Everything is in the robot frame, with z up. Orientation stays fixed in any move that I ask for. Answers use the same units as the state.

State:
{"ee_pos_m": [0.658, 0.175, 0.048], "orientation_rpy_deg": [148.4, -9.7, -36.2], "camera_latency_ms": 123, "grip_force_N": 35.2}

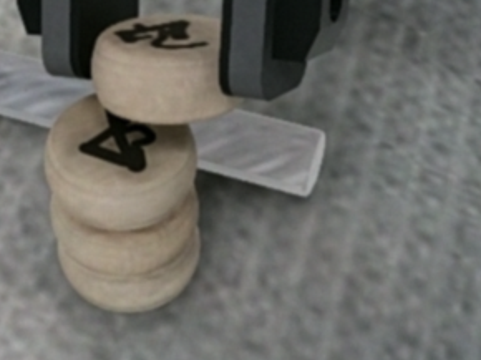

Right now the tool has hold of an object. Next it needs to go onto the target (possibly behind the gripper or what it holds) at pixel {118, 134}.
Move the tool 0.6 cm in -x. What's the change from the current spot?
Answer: [-0.006, 0.000, 0.000]
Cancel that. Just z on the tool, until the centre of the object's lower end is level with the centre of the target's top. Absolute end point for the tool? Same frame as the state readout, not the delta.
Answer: [0.658, 0.175, 0.043]
